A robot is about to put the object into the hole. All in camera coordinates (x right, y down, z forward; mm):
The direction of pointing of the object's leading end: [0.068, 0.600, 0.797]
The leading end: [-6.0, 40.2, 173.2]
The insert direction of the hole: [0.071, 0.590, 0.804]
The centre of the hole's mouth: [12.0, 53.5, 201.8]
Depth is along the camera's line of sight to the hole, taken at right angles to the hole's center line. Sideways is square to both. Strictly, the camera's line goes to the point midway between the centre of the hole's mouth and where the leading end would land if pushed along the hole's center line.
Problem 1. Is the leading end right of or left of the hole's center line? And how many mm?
16 mm left
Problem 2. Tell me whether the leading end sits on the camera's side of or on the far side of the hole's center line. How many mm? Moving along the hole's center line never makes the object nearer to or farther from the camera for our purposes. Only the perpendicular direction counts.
4 mm to the camera's side
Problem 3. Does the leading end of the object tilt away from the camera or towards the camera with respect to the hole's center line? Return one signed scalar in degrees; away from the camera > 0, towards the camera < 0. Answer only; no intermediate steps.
-0.7
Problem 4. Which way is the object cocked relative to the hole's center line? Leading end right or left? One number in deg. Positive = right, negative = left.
-0.3
